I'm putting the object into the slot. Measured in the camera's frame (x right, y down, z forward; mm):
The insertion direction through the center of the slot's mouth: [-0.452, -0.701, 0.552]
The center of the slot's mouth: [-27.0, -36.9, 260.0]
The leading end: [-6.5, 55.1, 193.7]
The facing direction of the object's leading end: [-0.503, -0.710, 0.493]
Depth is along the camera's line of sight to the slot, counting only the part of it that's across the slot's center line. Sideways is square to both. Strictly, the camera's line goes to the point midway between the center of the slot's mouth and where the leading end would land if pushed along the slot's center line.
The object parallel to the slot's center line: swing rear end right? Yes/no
No
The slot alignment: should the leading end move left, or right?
Right
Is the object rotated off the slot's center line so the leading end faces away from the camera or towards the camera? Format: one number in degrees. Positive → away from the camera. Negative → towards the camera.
-4
